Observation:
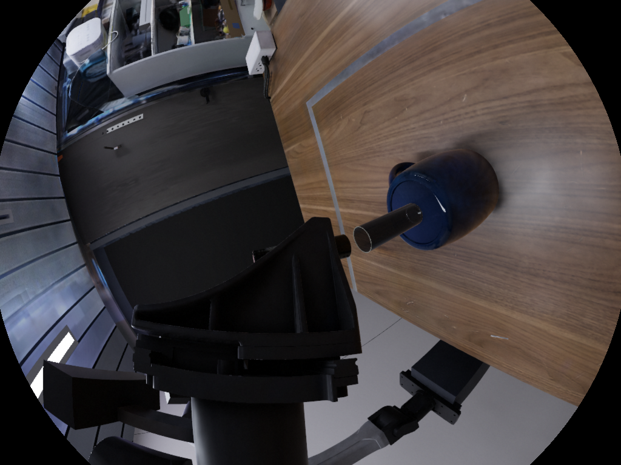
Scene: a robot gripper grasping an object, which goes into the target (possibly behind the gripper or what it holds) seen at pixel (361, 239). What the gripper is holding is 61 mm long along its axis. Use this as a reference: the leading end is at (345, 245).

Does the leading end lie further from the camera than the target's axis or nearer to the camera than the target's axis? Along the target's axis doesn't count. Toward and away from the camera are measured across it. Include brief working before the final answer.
Leading end at (345, 245), target at (361, 239)
Gap along the axis ≈ 9.5 mm
Pushed straight in, it lands at (356, 240)
Its miss has a component of 5.0 px further from the camera
Scale that way ≈ 0.77 px/mm
Offset = 5.0 / 0.77 = 6.5 mm
Answer: Further
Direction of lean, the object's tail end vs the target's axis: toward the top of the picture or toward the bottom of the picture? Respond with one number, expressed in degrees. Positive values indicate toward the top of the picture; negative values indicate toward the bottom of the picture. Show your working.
Leading end at (345, 245)
10 mm back along its center line: (332, 248)
If it were straight, that would be at (333, 251)
The difference has a component of 2.8 px toward the top of the picture
At about 1.53 px/mm, that's 2.8 / 1.53 = 1.8 mm
Its tail end leans asin(1.8 / 10) = 10° that way, so its leading end points toward the bottom of the picture
Answer: 10
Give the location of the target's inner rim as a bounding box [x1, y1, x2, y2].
[353, 227, 370, 252]
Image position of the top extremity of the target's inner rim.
(356, 227)
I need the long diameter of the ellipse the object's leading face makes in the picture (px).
24
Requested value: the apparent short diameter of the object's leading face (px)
10
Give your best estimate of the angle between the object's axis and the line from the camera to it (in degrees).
64
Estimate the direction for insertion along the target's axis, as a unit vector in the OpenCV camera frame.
[0.87, -0.35, 0.36]
